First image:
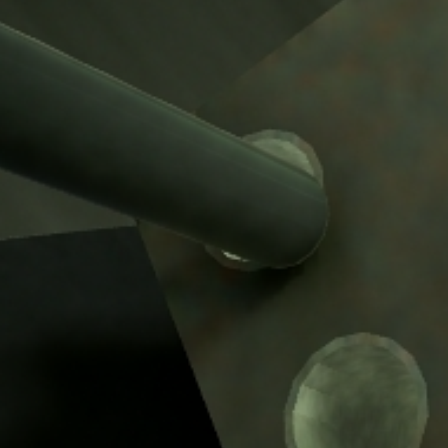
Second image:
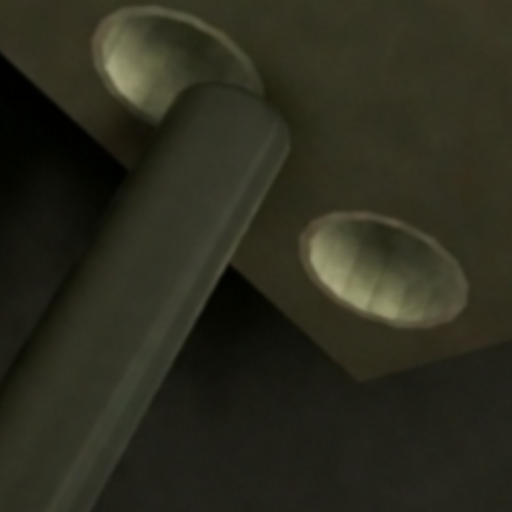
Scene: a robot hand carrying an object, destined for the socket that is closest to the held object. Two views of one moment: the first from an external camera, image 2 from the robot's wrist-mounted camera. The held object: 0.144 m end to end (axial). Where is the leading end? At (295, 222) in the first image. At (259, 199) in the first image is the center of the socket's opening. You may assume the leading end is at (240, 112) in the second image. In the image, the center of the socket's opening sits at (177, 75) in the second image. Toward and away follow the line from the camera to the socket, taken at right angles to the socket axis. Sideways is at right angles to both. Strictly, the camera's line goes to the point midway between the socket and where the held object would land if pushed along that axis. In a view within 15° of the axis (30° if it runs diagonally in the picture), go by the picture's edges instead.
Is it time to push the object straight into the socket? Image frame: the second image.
No. Tilt the object's back end 3.0° right and 4.8° to the near side, pivoting on its leading end. Shift the object 6.5 mm left. Then guide it straight in.
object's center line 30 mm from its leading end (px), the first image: (81, 131)
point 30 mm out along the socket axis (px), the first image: (68, 89)
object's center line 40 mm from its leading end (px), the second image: (27, 482)
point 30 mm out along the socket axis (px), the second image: (40, 332)
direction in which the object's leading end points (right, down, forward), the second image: [0.45, -0.72, 0.53]
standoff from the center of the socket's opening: 0.7 mm
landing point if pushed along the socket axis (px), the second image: (242, 107)
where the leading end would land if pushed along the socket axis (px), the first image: (298, 224)
